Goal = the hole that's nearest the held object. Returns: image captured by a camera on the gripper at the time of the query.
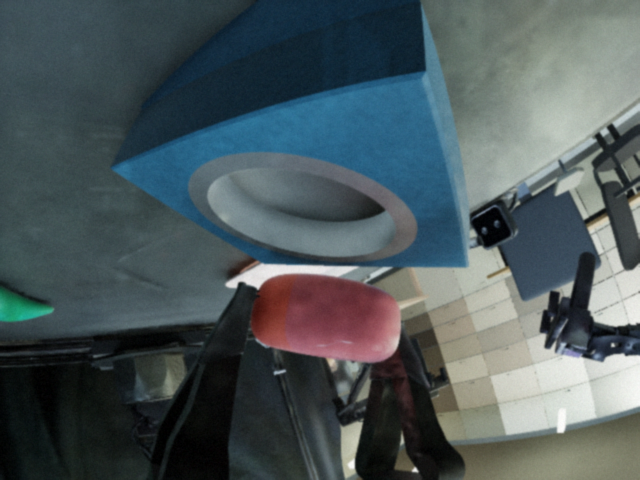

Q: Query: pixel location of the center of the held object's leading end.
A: (330, 290)

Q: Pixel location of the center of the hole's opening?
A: (299, 222)

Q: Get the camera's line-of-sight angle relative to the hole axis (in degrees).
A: 67°

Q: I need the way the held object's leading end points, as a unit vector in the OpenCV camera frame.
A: [0.16, -0.92, 0.37]

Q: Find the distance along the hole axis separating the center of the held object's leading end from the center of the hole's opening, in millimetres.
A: 14.2 mm

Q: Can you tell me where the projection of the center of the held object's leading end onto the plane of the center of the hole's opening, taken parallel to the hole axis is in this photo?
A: (336, 257)

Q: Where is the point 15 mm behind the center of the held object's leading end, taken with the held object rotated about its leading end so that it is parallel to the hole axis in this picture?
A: (324, 326)

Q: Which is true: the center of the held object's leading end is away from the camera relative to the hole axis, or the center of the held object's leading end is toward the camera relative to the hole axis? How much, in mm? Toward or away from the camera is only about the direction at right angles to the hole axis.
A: Away, 29.1 mm

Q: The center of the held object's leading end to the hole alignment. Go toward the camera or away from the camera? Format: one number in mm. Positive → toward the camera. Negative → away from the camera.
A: 29.1
